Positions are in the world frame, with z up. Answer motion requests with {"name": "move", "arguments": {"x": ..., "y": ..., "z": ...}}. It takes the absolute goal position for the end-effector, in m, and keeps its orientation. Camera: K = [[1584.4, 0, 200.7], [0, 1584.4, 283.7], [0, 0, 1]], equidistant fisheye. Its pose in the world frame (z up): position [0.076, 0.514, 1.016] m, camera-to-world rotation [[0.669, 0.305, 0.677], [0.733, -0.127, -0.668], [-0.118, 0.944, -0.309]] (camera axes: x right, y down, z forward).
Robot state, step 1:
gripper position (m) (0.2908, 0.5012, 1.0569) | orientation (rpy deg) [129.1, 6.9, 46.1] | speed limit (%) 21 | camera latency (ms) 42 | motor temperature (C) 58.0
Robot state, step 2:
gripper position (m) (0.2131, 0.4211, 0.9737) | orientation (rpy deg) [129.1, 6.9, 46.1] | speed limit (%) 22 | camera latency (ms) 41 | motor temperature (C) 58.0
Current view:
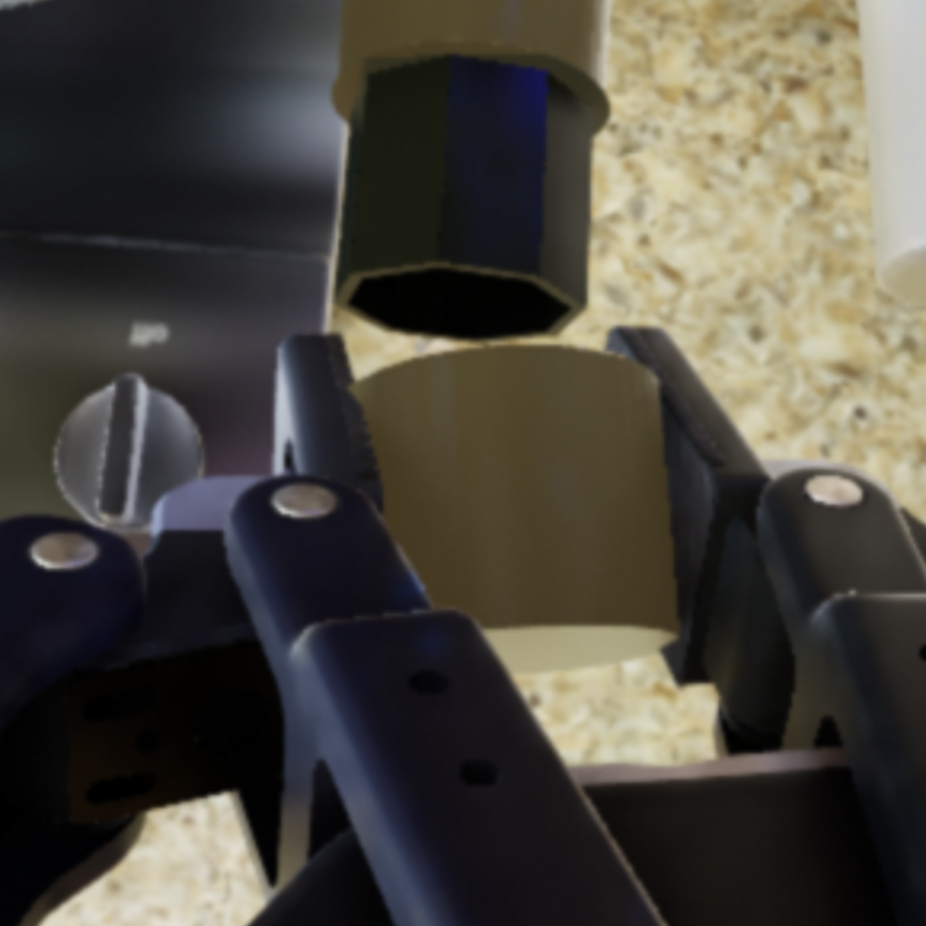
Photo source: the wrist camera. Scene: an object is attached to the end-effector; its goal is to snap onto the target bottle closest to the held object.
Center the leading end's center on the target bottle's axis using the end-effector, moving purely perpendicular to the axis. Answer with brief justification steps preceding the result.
Now at (0.2131, 0.4211, 0.9737)
Move by (0.0018, -0.0067, 0.0000)
x: 0.2131 + 0.0018 = 0.2149
y: 0.4211 - 0.0067 = 0.4144
z: 0.9737 + 0.0000 = 0.9737
=> {"name": "move", "arguments": {"x": 0.2149, "y": 0.4144, "z": 0.9737}}
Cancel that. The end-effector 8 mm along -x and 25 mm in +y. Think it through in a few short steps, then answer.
Now at (0.2131, 0.4211, 0.9737)
Move by (-0.0080, 0.0250, 0.0000)
x: 0.2131 - 0.0080 = 0.2051
y: 0.4211 + 0.0250 = 0.4461
z: 0.9737 + 0.0000 = 0.9737
=> {"name": "move", "arguments": {"x": 0.2051, "y": 0.4461, "z": 0.9737}}
